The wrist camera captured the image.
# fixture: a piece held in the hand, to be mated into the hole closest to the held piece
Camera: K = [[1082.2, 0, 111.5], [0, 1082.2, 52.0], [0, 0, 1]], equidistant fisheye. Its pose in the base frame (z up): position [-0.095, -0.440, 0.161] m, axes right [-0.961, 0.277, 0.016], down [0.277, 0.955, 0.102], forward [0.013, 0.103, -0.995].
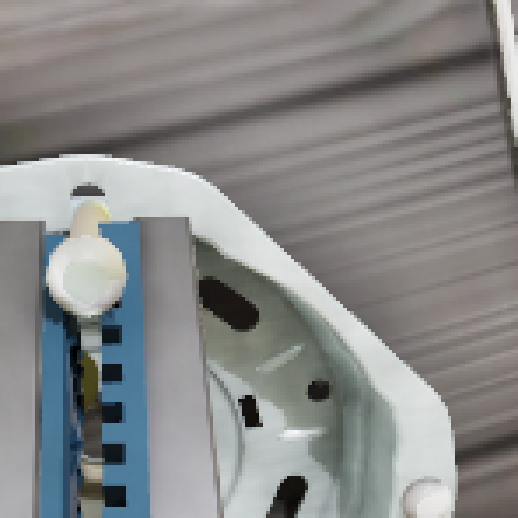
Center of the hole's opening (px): [87, 201]
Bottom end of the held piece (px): [91, 215]
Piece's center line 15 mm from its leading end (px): [88, 249]
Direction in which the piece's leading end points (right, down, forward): [0.00, -0.08, 1.00]
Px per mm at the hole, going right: 8.0

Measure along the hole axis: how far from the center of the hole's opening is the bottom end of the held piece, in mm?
Unclear when looking along the axis: probably 2 to 16 mm. A side view would help.
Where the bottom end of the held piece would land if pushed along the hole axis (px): [91, 188]
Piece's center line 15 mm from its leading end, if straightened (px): [91, 253]

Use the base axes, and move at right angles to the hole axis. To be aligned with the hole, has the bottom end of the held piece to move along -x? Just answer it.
No

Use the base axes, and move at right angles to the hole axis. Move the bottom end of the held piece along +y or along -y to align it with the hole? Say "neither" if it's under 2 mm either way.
neither

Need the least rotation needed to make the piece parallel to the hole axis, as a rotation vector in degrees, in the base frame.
[-2, 0, 0]

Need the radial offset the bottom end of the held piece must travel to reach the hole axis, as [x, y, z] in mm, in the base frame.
[0.9, 1.4, 0.0]

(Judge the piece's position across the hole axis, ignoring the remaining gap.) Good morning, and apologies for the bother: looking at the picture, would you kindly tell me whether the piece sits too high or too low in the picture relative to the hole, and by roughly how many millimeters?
Too high, by 2 mm

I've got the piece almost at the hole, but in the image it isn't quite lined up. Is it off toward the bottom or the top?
top
